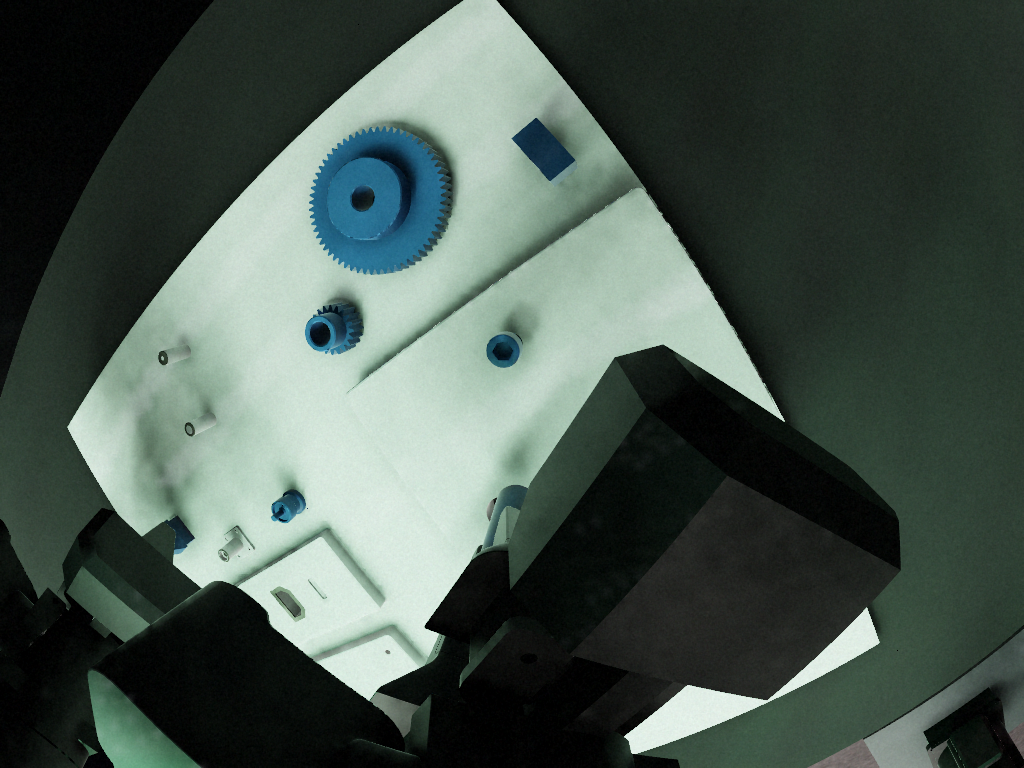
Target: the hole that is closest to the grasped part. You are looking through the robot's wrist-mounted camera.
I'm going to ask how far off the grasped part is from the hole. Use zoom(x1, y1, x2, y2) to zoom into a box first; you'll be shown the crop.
zoom(460, 420, 600, 560)
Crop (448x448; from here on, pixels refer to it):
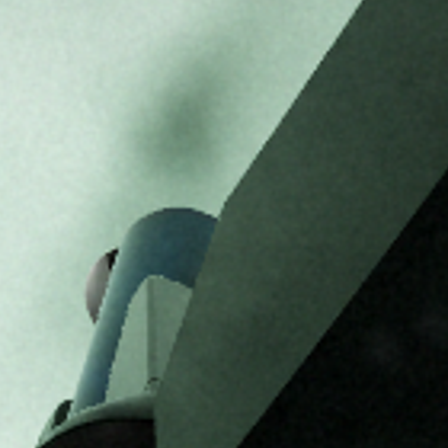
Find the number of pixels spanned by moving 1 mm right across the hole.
7.5
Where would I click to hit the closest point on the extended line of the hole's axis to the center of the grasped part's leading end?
(126, 350)
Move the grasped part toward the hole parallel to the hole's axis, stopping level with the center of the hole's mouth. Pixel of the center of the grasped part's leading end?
(199, 214)
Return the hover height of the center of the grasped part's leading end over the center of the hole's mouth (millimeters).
14 mm
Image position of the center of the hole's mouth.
(146, 300)
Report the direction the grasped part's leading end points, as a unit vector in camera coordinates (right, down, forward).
[0.12, -0.29, 0.95]
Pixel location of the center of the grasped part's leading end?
(182, 261)
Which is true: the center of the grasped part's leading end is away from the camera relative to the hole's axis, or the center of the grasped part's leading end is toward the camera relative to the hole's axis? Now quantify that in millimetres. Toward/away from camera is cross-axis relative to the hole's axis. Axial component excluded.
toward, 15 mm
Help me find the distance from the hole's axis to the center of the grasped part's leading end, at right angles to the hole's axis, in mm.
15 mm
